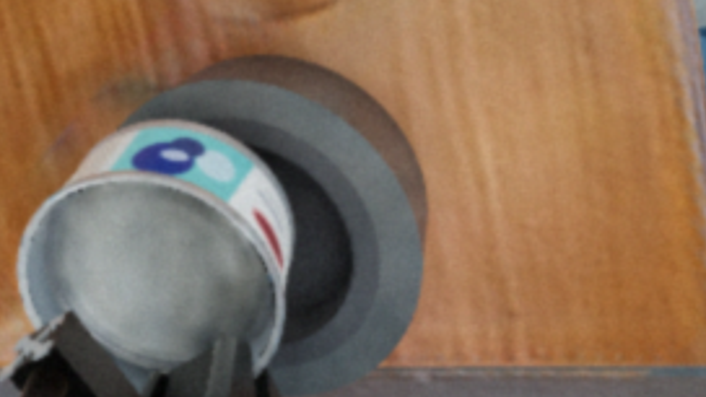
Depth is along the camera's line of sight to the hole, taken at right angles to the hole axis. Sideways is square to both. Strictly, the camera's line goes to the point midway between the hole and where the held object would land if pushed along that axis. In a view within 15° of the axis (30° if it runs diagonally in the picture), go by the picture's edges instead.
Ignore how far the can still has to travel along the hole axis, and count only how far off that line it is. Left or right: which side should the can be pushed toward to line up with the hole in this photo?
right
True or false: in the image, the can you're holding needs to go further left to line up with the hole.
False
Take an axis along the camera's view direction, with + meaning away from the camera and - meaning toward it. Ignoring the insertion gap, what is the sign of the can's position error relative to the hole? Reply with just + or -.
-
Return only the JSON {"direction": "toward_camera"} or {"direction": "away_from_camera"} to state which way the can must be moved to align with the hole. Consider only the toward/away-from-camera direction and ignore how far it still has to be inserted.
{"direction": "away_from_camera"}
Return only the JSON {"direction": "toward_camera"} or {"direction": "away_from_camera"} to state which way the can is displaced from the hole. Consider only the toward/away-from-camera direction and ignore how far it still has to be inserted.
{"direction": "toward_camera"}
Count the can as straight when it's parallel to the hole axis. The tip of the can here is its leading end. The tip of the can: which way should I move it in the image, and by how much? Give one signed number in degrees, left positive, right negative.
-10°
